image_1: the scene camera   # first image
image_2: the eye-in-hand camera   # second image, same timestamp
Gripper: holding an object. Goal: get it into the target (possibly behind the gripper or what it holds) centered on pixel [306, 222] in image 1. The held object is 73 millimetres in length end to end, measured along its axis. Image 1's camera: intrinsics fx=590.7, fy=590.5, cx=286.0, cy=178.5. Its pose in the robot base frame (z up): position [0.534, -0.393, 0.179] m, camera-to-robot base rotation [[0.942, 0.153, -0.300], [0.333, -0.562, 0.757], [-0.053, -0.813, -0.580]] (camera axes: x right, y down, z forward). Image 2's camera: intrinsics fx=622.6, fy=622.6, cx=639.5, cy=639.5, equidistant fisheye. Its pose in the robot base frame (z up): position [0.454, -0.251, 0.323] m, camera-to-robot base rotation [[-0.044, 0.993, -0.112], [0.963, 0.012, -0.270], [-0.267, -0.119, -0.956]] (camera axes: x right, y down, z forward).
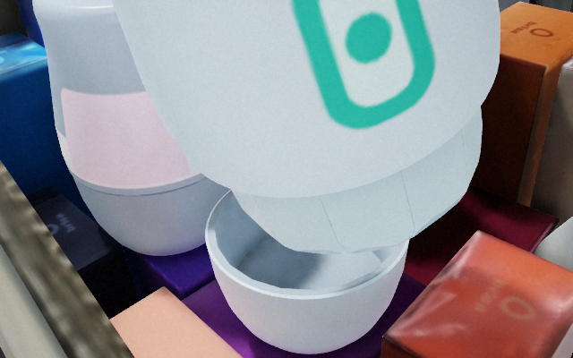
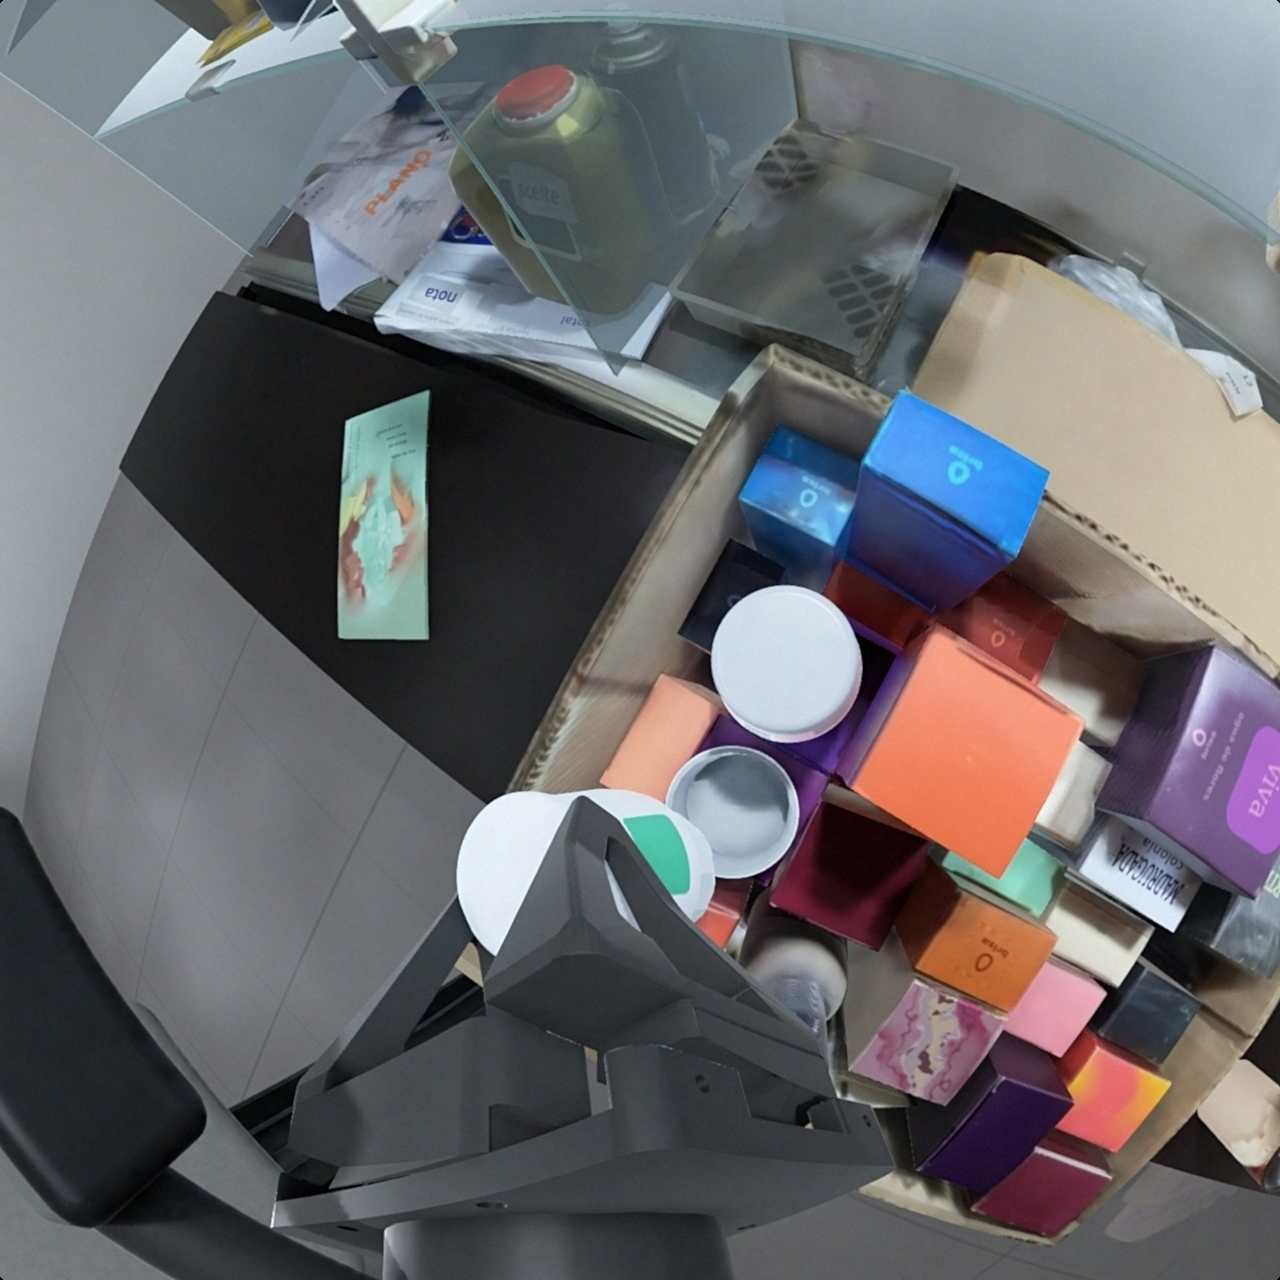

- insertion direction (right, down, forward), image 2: [0.27, 0.12, 0.96]
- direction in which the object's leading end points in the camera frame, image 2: [0.50, 0.29, 0.82]
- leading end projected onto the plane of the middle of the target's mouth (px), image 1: [351, 292]
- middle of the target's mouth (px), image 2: [730, 813]
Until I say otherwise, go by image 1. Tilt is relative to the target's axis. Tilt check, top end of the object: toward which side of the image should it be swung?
Right
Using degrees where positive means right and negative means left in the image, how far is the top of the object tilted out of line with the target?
-13.9°
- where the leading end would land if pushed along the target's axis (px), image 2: [677, 851]
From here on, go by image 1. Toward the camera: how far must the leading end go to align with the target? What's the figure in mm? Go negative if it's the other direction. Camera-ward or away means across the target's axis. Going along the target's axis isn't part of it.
-25
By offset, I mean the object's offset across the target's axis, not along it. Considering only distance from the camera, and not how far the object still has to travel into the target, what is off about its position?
It is too close to the camera
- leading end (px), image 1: [354, 157]
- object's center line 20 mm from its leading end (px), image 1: [328, 76]
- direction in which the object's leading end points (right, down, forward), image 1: [0.30, 0.65, 0.70]
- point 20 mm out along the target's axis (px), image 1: [304, 158]
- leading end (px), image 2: [654, 873]
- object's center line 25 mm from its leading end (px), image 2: [616, 876]
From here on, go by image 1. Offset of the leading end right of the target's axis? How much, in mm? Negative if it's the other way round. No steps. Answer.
+11
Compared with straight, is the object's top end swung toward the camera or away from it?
The top end is swung toward the camera.
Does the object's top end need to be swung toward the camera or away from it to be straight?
The top end needs to be swung away from the camera.
